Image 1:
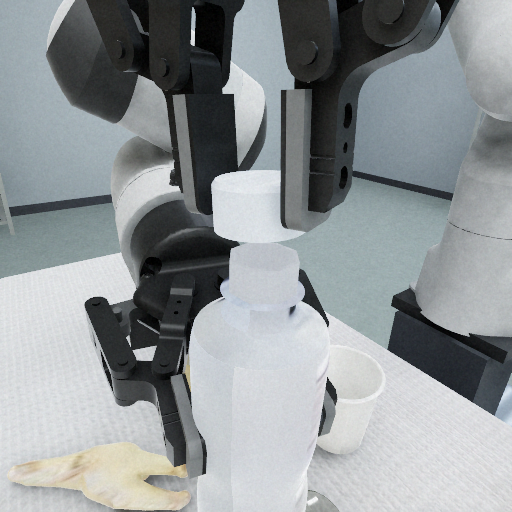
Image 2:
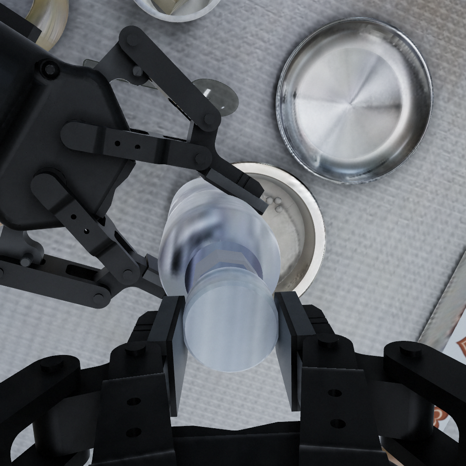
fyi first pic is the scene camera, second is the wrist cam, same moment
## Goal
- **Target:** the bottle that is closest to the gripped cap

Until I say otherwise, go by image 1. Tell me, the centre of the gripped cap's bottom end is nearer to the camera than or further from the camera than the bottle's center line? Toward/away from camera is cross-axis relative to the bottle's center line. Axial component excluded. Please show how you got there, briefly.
Image 1: leading end at (260, 227), bottle at (264, 254)
Image 2: leading end at (229, 310), bottle at (226, 290)
Let g be the gap along the axis, d the offset away from image 1's camera, and s the offset to the right in image 1
s ≈ -1.7 mm
In image 1 it looks 9.3 mm out along the axis: 0.91 g + 0.4 d = 9.3
In image 2 it looks 6.8 mm out along the axis: 0.33 g - 0.88 d - 0.33 s = 6.8
Solving: g = 11.4 mm, d = -2.8 mm
So: Nearer

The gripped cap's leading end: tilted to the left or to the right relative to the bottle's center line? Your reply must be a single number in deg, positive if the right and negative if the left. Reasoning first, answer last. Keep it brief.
Leading end at (260, 227)
10 mm back along its center line: (260, 198)
If it were straight, that would be at (261, 198)
The difference has a component of 1.6 px to the left
At about 3.06 px/mm, that's 1.6 / 3.06 = 0.5 mm
Its tail end leans asin(0.5 / 10) = 3° that way, so its leading end points to the right
So: 3
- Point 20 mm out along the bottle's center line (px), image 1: (266, 200)
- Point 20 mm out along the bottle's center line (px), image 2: (231, 310)
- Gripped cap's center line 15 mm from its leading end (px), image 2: (230, 327)
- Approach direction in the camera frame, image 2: [-0.09, -0.21, 0.97]
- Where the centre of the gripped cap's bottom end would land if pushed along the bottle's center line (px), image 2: (227, 298)
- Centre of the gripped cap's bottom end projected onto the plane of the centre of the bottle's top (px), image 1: (259, 257)

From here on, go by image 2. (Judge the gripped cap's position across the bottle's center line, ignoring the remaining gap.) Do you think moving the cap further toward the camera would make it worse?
No

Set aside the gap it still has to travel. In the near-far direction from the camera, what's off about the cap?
It's too far from the camera.
